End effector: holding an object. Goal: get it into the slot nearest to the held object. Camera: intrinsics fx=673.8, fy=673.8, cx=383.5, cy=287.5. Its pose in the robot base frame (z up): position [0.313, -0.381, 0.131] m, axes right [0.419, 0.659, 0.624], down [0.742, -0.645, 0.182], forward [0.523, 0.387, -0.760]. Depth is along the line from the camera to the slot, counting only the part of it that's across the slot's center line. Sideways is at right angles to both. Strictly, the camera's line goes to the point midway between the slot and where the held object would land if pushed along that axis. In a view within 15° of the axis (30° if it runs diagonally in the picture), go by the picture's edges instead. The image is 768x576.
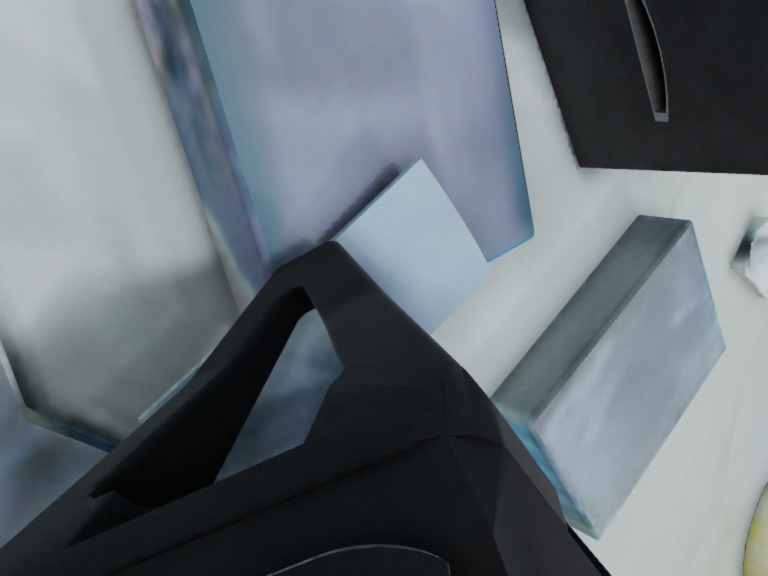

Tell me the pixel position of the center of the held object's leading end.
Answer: (458, 218)
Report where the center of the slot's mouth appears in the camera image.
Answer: (649, 52)
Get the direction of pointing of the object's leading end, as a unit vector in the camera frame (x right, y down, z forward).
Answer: [0.71, -0.68, 0.18]
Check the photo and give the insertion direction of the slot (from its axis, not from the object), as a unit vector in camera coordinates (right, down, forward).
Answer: [0.66, -0.64, 0.39]
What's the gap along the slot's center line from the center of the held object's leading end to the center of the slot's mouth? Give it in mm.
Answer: 77.7 mm
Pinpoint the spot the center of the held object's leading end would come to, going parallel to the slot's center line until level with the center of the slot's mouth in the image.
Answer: (639, 40)
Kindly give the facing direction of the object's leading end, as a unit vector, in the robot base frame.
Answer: [-0.12, 0.98, 0.18]
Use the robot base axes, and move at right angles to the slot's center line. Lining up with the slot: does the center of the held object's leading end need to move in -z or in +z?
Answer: +z
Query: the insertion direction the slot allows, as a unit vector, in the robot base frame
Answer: [0.00, 1.00, 0.00]
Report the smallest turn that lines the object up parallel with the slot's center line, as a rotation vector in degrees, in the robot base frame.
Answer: [-11, 0, -7]
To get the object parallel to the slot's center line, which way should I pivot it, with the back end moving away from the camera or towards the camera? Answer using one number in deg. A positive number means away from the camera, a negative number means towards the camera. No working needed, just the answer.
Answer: -13
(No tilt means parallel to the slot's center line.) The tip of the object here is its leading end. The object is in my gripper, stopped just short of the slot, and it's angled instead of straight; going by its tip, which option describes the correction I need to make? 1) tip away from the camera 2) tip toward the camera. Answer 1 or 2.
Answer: 1
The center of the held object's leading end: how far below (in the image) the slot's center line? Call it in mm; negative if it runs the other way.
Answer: -4.1
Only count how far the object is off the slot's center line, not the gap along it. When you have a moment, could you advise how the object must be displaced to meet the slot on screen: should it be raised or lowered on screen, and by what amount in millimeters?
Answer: Lowered, 4.1 mm
